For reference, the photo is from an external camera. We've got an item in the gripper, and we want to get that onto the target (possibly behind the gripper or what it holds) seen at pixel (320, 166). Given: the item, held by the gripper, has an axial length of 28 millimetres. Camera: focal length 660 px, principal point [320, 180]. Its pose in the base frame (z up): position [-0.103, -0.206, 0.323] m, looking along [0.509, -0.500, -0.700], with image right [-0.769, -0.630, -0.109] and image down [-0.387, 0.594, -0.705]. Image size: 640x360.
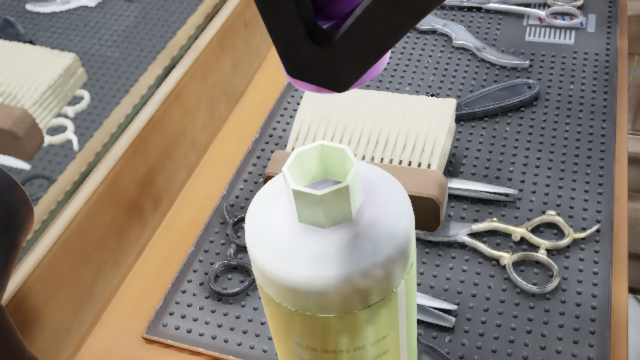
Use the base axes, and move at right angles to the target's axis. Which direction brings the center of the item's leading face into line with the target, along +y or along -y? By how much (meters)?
+y, 0.0066 m
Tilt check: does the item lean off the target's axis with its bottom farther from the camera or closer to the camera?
Farther
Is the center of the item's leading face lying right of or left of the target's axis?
Right
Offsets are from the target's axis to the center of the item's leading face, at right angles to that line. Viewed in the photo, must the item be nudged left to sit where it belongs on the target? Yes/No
Yes
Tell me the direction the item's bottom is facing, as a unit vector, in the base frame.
[-0.04, -0.10, -0.99]
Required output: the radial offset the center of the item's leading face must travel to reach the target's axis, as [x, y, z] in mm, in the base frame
[4.8, 6.6, 0.0]
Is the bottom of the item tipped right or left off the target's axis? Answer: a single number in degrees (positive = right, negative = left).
+6
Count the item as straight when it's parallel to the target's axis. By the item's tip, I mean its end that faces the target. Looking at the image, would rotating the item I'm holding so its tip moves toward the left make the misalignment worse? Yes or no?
No
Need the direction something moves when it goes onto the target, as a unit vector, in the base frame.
[0.00, 0.00, -1.00]
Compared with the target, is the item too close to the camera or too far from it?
Too far
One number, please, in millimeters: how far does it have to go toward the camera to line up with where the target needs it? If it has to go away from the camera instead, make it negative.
+1.4 mm
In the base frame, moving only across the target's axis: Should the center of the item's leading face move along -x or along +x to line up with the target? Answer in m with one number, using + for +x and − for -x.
+0.0048
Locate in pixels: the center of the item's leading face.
[337, 59]
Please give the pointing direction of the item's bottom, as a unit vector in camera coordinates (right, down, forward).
[0.20, 0.66, 0.73]
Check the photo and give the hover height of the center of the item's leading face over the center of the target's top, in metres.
0.0344 m
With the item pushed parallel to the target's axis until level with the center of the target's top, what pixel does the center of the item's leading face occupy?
[347, 159]
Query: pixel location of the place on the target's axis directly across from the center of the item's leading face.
[305, 66]
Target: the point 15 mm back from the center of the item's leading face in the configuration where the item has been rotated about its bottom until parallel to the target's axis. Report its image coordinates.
[331, 6]
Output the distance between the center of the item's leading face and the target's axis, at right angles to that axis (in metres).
0.0082 m
